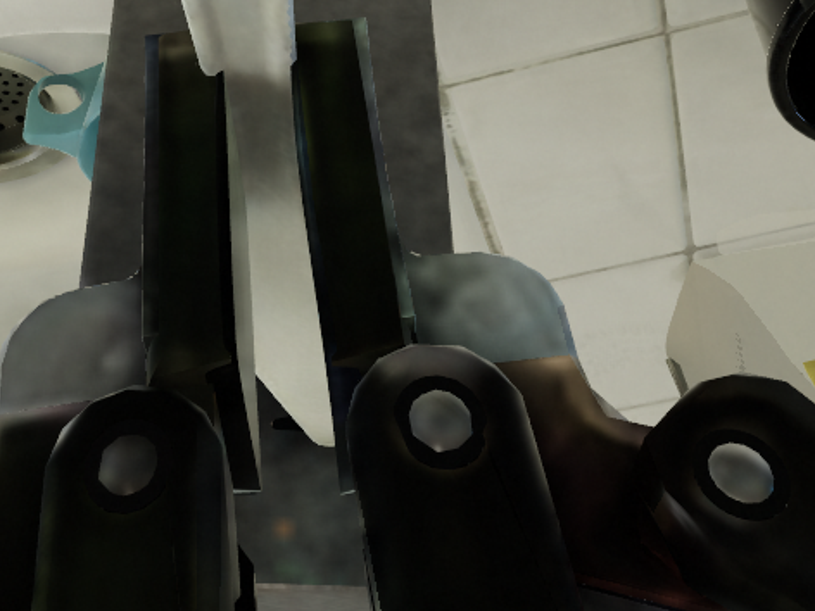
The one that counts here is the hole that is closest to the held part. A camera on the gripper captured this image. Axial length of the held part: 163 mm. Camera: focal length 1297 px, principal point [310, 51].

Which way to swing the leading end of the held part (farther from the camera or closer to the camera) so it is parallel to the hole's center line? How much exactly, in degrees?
closer, 4°

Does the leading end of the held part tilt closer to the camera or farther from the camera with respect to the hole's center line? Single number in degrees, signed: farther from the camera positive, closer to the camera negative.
4

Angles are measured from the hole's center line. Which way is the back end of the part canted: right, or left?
It's canted left.

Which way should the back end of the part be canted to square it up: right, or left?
It should be canted right.

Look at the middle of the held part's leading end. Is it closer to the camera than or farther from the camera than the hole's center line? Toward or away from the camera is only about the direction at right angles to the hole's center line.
closer

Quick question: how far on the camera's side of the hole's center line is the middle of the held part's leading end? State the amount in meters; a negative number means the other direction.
0.0035

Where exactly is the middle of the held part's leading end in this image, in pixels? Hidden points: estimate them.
[332, 445]

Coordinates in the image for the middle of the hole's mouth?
[309, 423]

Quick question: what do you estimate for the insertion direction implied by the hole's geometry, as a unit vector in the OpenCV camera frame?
[-0.11, 0.64, 0.76]

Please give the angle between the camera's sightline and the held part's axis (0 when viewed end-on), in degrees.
23°

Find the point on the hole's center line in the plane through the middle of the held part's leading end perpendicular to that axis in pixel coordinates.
[311, 415]

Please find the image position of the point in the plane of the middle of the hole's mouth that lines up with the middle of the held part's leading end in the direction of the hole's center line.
[329, 453]

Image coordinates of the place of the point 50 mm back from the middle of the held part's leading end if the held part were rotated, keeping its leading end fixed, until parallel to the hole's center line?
[386, 266]

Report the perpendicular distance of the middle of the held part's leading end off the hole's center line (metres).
0.0054 m
